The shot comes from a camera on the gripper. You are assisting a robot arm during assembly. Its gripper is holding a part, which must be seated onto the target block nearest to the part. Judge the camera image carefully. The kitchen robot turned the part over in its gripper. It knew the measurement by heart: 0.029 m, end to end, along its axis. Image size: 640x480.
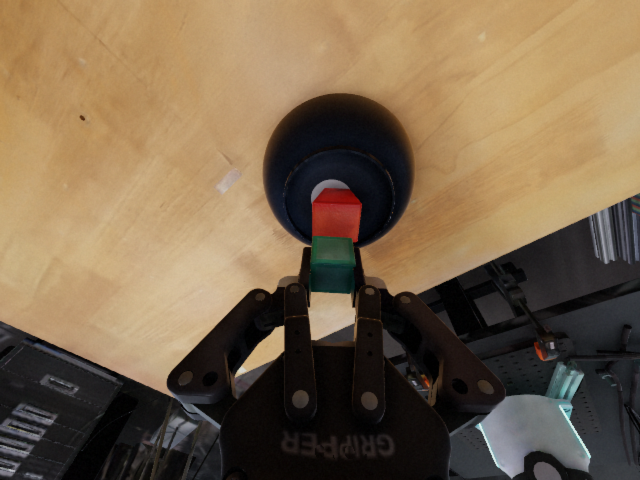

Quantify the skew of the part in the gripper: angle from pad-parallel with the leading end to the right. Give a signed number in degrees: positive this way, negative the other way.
0
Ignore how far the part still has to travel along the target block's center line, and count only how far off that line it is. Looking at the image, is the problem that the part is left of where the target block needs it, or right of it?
It's left of it.
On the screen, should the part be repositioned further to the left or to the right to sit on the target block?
It should be repositioned further to the right.
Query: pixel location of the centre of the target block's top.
(335, 223)
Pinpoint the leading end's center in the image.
(331, 250)
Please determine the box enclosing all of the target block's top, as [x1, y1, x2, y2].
[312, 202, 362, 243]
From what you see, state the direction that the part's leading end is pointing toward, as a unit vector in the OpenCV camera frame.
[0.02, -0.59, 0.81]
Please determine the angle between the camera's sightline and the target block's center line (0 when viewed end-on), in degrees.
32°
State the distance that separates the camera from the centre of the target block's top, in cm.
21.6 cm
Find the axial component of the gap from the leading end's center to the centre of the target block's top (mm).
34 mm
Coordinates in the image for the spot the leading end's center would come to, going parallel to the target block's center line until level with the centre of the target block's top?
(331, 226)
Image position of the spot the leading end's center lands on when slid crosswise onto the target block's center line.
(336, 248)
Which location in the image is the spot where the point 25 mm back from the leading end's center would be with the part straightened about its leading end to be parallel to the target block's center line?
(330, 274)
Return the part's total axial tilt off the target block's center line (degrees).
2°
